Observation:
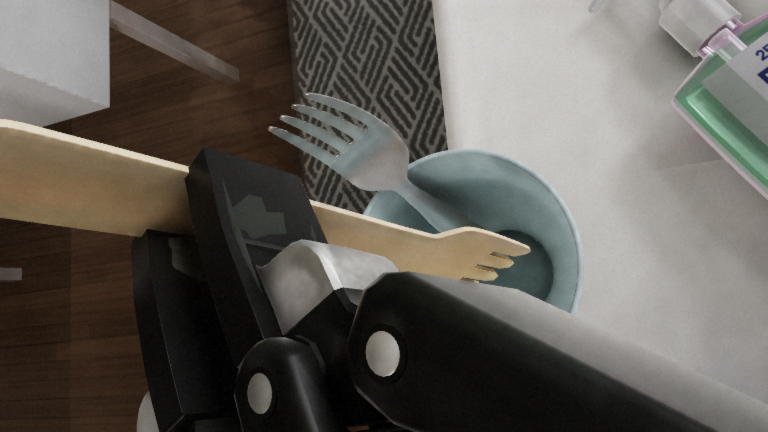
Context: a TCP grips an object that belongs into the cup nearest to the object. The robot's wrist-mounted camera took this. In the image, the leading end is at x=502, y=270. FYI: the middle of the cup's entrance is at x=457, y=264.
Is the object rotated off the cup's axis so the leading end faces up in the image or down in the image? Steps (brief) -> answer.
Leading end at x=502, y=270
50 mm back along its center line: x=421, y=254
If it were straight, that would be at x=472, y=265
The difference has a component of 12.1 px up in the image
At about 3.62 px/mm, that's 12.1 / 3.62 = 3.3 mm
Its rear end leans asin(3.3 / 50) = 4° that way, so its leading end points down in the image
=> Down
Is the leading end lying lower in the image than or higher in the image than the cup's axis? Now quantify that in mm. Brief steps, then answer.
Leading end at x=502, y=270, cup at x=457, y=264
Gap along the axis ≈ 4.8 mm
Pushed straight in, it lands at x=504, y=271
Its miss has a component of 7.3 px down in the image
Scale that way ≈ 2.72 px/mm
Offset = 7.3 / 2.72 = 2.7 mm
=> Lower, 2.7 mm
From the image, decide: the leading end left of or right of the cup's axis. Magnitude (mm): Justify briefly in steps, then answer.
Leading end at x=502, y=270, cup at x=457, y=264
Gap along the axis ≈ 4.8 mm
Pushed straight in, it lands at x=504, y=271
Its miss has a component of 47.1 px right
Scale that way ≈ 2.69 px/mm
Offset = 47.1 / 2.69 = 17.5 mm
=> Right, 17.5 mm
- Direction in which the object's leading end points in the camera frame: [0.63, 0.17, 0.76]
